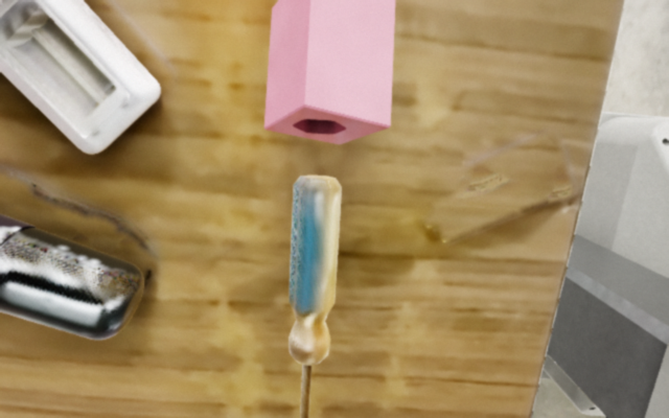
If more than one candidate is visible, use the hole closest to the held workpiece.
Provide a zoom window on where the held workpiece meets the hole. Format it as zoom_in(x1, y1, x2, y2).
zoom_in(140, 60, 480, 400)
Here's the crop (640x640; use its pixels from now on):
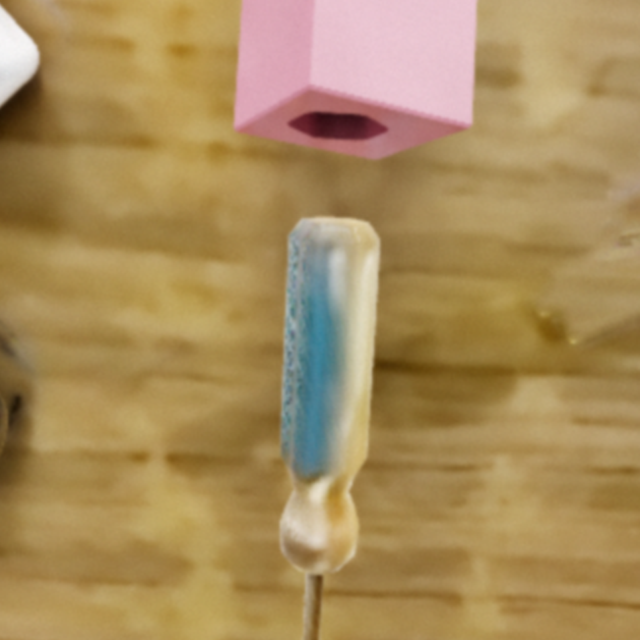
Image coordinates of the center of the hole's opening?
(338, 127)
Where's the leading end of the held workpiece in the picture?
(335, 217)
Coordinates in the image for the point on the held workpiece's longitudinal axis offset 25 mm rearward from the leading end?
(327, 377)
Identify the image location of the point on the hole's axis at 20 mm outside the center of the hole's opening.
(331, 253)
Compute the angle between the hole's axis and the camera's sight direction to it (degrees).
74 deg
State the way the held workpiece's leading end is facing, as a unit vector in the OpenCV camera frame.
[0.06, -0.98, -0.18]
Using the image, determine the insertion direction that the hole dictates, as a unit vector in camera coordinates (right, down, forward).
[0.05, -1.00, 0.08]
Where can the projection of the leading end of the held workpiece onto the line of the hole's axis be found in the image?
(333, 221)
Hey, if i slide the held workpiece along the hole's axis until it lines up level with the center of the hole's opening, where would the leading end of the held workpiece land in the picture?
(340, 119)
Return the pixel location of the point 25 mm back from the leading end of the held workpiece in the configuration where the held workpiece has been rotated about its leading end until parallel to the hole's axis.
(326, 385)
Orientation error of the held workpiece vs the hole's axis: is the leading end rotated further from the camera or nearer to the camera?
nearer
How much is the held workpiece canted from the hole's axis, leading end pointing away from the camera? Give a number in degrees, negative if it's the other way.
-15
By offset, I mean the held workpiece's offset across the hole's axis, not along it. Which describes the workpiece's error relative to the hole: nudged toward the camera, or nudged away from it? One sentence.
It's nudged toward the camera.
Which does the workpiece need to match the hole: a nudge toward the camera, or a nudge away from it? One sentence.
It needs a nudge away from the camera.
